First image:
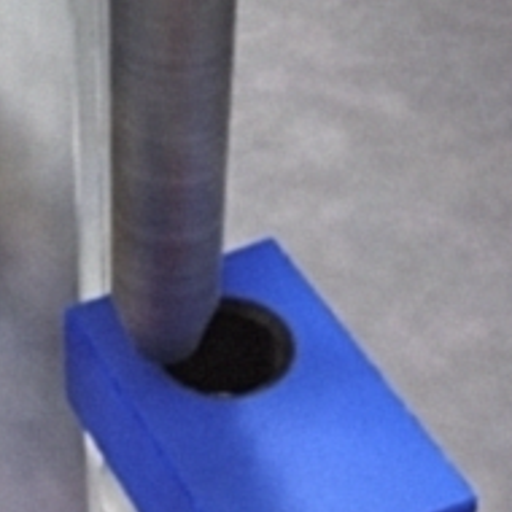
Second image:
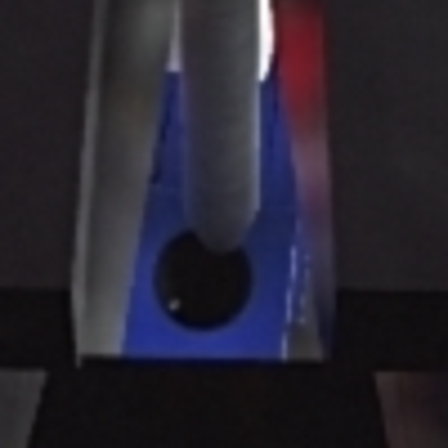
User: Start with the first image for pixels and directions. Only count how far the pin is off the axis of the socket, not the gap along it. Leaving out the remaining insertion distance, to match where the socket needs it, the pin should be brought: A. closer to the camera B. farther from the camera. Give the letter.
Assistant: B
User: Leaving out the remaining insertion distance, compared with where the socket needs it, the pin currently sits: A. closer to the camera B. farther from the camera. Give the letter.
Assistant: A
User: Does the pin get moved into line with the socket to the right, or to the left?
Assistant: right
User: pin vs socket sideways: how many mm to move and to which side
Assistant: 3.9 mm, right
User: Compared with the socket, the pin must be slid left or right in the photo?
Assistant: Right
